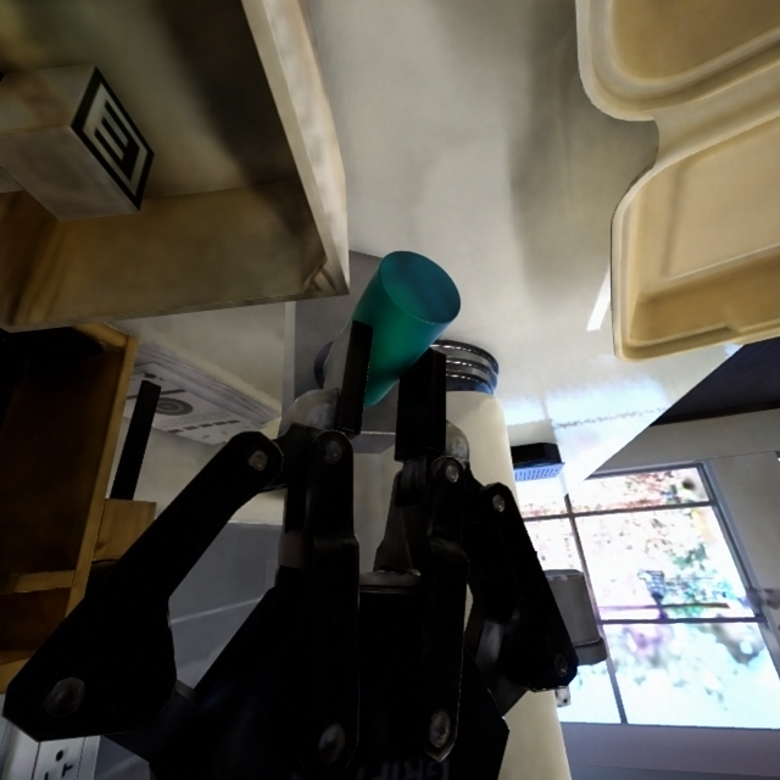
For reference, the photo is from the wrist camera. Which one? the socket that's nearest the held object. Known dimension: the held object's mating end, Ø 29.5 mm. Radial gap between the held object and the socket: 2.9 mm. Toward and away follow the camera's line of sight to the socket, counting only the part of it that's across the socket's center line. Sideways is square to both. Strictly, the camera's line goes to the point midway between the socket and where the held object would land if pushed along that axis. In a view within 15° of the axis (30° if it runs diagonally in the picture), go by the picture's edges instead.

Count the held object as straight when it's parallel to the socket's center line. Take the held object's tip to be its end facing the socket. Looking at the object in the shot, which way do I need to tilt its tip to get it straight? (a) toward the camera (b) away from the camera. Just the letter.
b
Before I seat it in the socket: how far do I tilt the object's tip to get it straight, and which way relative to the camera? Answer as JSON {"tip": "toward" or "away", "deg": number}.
{"tip": "away", "deg": 6}
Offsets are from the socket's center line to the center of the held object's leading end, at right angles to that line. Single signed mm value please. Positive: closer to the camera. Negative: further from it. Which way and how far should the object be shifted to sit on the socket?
-5.4
